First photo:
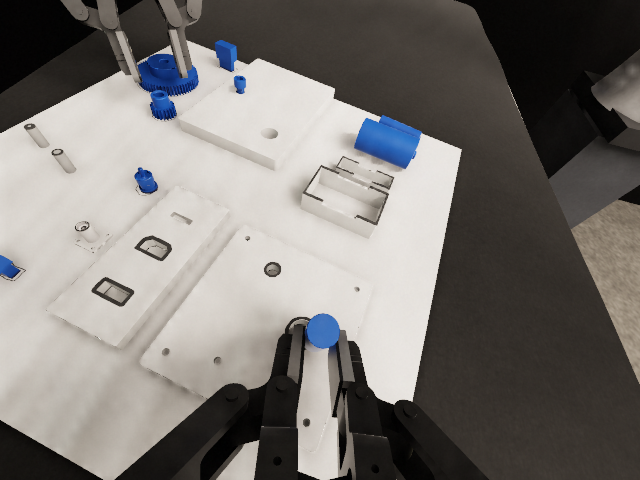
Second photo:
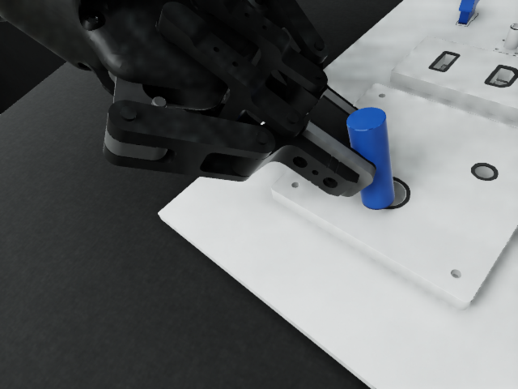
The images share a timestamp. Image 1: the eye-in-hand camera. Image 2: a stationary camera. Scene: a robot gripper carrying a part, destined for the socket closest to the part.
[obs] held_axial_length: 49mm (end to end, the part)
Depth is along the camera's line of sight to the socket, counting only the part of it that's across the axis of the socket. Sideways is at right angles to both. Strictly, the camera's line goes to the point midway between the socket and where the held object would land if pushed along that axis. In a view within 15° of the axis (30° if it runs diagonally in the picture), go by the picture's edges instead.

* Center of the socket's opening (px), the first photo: (302, 332)
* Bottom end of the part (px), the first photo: (314, 338)
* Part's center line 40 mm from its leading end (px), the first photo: (321, 332)
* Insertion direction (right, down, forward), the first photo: [-0.16, 0.54, 0.82]
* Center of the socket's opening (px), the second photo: (388, 192)
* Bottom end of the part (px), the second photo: (377, 198)
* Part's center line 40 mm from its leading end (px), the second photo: (368, 135)
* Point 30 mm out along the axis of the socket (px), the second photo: (394, 150)
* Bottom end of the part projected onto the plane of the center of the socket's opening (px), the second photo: (377, 202)
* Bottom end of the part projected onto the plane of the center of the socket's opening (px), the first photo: (313, 340)
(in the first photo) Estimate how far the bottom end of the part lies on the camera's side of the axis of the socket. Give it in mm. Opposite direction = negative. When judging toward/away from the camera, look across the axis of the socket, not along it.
1
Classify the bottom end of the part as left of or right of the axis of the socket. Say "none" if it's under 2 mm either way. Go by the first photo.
Right
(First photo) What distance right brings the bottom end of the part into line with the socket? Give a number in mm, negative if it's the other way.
-9
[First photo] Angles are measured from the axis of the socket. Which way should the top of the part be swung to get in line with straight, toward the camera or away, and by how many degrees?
Away from the camera, 10°
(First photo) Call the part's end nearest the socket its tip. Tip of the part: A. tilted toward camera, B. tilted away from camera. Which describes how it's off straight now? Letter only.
B
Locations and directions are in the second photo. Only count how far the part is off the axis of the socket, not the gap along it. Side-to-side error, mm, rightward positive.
-5 mm
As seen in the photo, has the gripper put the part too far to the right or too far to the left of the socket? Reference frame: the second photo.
It has put it too far to the left.
